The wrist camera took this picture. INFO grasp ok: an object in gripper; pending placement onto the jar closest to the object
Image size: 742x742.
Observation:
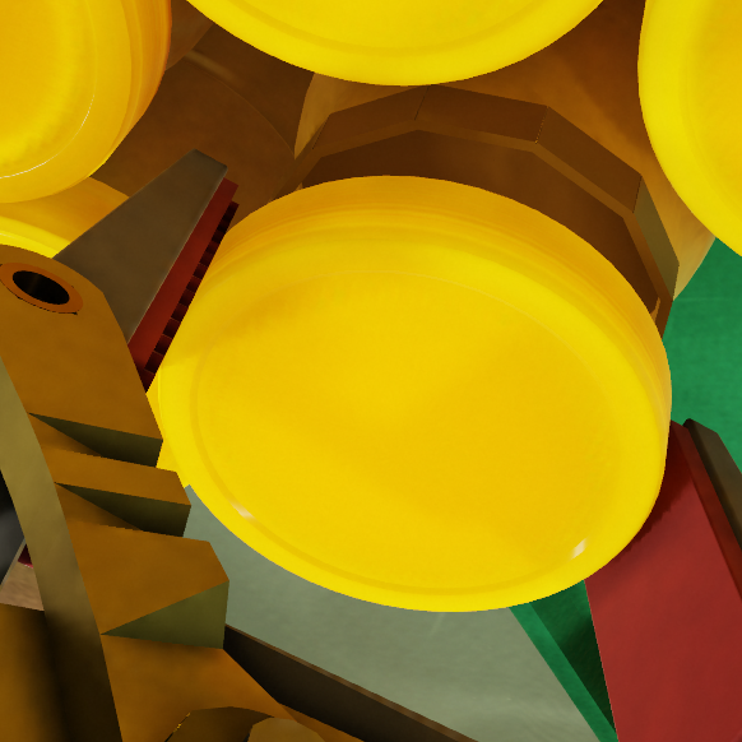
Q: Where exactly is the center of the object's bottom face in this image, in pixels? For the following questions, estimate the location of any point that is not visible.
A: (419, 390)
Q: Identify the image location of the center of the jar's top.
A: (457, 298)
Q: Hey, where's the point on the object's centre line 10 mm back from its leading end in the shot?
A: (404, 448)
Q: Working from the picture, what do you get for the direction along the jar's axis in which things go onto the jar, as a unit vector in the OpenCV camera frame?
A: [0.25, -0.73, 0.64]
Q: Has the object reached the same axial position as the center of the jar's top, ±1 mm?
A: no
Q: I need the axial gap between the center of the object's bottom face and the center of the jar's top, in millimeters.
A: 14.0 mm
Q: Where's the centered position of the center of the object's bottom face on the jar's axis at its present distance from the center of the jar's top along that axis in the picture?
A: (429, 378)
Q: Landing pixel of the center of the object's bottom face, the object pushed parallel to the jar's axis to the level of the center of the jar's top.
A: (447, 311)
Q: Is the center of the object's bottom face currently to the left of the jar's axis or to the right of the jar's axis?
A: left
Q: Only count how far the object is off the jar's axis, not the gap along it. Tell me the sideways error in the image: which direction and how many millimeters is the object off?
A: Left, 0.7 mm
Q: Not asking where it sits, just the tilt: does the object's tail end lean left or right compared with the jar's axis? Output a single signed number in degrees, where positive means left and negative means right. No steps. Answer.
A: -3
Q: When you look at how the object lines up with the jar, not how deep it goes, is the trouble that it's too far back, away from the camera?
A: Yes
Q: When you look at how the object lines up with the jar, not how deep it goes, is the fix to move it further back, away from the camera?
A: No
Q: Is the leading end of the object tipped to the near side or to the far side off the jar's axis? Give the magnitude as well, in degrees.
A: far side, 7°
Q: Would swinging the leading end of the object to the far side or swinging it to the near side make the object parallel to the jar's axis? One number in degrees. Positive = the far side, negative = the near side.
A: -7
